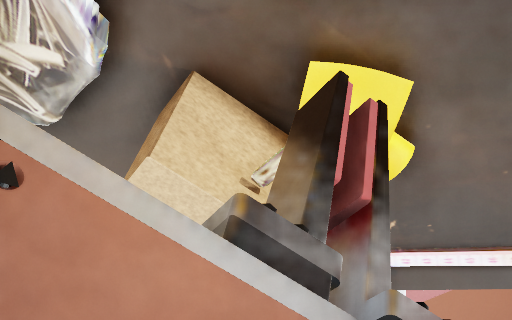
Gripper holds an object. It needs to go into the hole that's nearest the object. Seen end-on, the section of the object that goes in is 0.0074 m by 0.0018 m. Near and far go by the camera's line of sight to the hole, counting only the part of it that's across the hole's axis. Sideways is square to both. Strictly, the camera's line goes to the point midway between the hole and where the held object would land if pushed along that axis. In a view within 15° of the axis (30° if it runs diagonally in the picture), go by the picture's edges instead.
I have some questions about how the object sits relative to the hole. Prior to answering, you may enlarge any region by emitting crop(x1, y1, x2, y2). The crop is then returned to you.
crop(210, 130, 310, 230)
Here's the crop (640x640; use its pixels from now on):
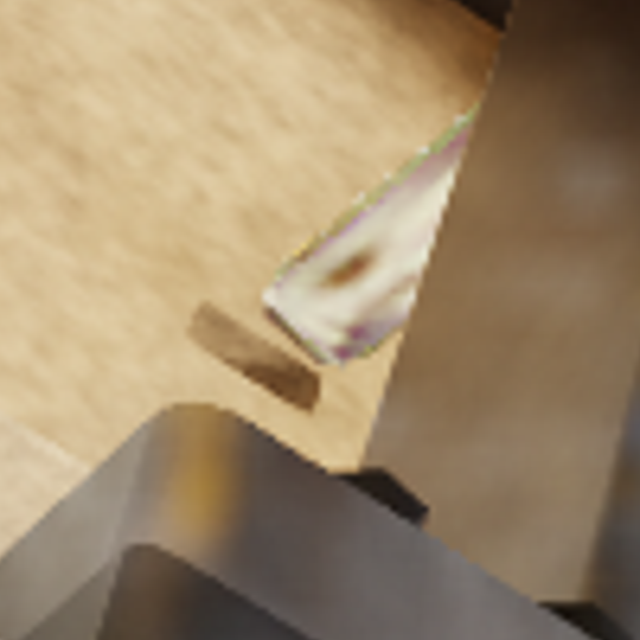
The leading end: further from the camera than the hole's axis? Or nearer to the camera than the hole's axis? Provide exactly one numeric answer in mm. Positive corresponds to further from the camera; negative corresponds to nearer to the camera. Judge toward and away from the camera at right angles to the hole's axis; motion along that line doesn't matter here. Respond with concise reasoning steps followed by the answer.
Leading end at (293, 336), hole at (255, 358)
Gap along the axis ≈ 3.2 mm
Pushed straight in, it lands at (263, 363)
Its miss has a component of 2.4 px further from the camera
Scale that way ≈ 11.66 px/mm
Offset = 2.4 / 11.66 = 0.2 mm
So: +0.2
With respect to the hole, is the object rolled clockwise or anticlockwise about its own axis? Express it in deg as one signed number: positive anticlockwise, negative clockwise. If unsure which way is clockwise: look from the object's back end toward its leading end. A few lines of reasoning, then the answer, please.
Across its leading end, its midline runs from (255, 301) to (332, 371)
Matched to the hole, that would run from (251, 308) to (336, 363)
So it's rolled about 13° clockwise
So: -13
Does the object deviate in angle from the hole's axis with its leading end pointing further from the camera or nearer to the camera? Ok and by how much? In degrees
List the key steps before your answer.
If it were straight, the object would be seen about 48° from end-on
It's seen about 43° from end-on
Its back end leans 48 - 43 = 5° nearer to the camera, so its leading end points further from the camera
So: Further, 5°
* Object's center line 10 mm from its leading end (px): (388, 258)
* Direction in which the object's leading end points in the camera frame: [-0.53, 0.46, 0.71]
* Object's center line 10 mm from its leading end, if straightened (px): (391, 247)
